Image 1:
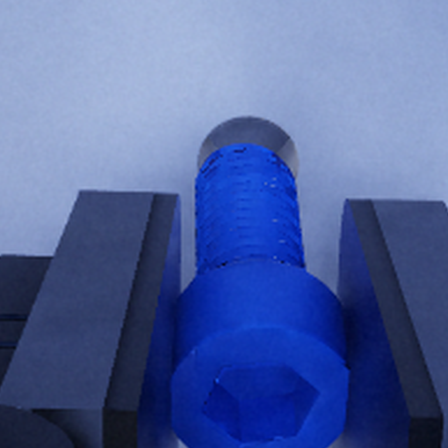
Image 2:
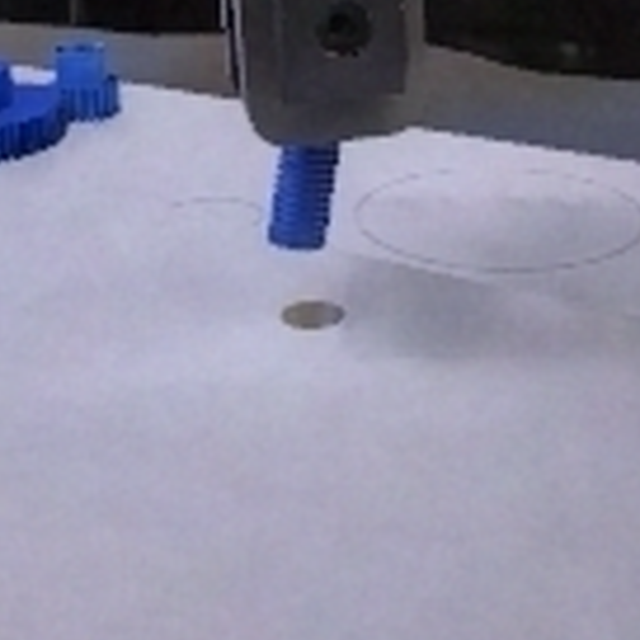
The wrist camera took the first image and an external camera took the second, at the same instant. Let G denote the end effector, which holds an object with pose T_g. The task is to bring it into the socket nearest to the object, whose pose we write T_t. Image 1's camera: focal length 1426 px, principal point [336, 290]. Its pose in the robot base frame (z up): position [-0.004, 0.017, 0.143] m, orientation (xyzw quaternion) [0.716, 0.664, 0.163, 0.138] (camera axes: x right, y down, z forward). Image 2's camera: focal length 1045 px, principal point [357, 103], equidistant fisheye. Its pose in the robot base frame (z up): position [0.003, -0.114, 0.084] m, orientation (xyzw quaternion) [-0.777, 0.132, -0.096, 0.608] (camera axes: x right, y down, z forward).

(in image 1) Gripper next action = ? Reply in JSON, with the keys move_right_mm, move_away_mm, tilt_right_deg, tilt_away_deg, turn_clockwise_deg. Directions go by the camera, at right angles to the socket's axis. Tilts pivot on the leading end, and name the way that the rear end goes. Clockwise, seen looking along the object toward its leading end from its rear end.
{"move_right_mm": 0.2, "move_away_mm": 2.1, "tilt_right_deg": -3, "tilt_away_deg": -11, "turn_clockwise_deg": 0}
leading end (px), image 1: [245, 185]
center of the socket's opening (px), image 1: [248, 165]
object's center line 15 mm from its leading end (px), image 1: [253, 288]
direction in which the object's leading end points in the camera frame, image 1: [-0.09, -0.58, 0.81]
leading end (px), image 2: [295, 242]
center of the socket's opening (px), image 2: [312, 314]
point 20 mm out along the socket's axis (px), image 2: [309, 177]
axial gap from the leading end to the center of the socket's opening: 11.1 mm
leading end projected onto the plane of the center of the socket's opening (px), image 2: [298, 316]
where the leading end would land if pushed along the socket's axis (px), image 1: [246, 143]
